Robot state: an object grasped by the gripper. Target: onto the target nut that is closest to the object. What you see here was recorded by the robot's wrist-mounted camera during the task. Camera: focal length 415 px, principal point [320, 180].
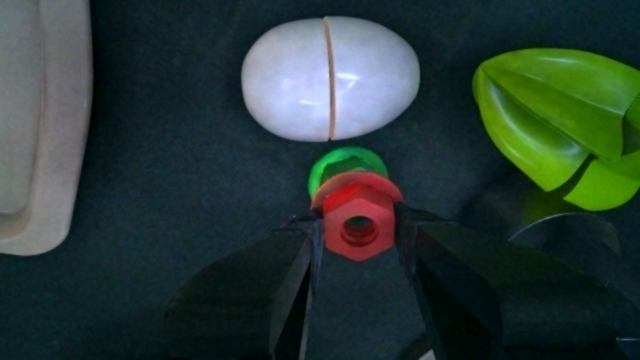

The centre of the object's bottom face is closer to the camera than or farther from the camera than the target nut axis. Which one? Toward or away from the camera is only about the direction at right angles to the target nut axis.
closer

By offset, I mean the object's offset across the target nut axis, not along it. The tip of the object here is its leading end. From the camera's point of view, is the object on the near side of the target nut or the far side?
The near side.

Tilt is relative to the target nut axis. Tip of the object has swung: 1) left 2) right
2

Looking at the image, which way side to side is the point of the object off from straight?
Right
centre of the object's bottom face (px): [357, 210]
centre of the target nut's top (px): [352, 198]
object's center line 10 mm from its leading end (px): [358, 226]
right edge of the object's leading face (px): [403, 199]
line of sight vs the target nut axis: 31.9°
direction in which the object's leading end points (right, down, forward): [0.02, -0.50, 0.87]
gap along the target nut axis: 12.0 mm
